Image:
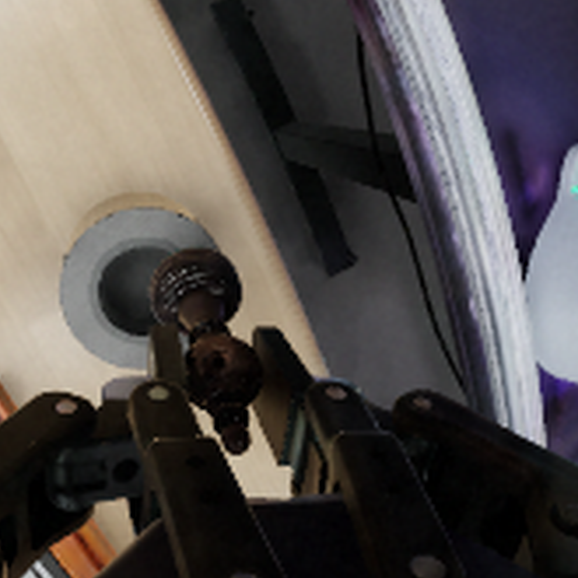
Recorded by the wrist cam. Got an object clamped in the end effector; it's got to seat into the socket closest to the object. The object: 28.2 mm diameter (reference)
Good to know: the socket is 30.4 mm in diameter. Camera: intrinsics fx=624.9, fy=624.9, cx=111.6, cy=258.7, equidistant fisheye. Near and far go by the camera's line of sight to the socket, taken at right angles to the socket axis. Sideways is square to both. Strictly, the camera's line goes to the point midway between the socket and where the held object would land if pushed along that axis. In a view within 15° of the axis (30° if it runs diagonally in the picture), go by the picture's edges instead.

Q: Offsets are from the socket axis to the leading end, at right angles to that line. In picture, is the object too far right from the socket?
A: Yes
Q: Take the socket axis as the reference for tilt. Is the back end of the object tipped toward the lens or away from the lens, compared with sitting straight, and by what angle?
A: Away from the lens, 16°
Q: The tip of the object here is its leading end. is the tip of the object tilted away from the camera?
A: no
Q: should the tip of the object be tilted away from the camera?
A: yes
